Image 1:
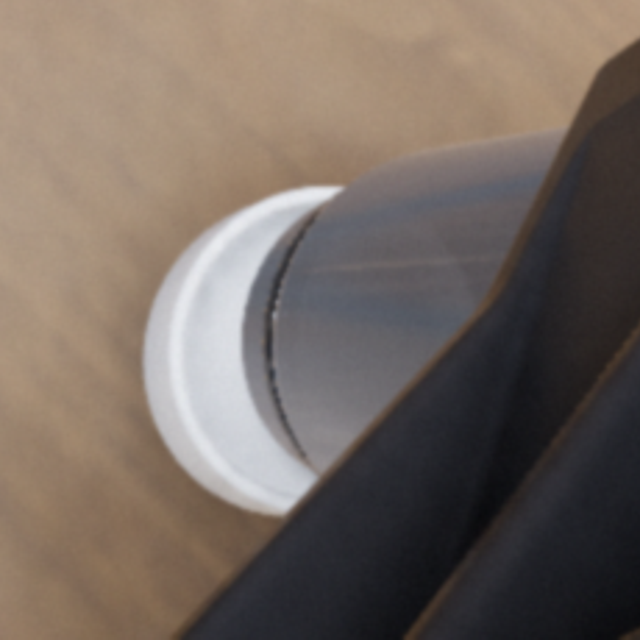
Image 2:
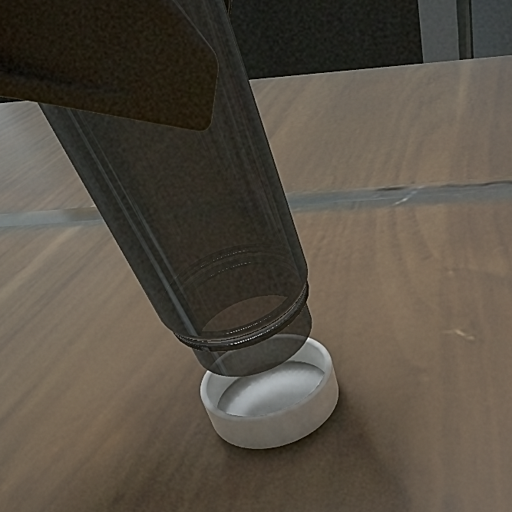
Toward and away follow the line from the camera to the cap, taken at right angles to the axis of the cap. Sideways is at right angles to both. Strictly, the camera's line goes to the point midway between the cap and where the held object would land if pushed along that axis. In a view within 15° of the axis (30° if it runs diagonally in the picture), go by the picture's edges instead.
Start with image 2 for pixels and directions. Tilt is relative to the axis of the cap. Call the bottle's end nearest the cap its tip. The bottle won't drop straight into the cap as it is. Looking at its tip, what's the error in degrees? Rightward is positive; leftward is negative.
+4°
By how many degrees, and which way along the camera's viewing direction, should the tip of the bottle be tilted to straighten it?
5° toward the camera
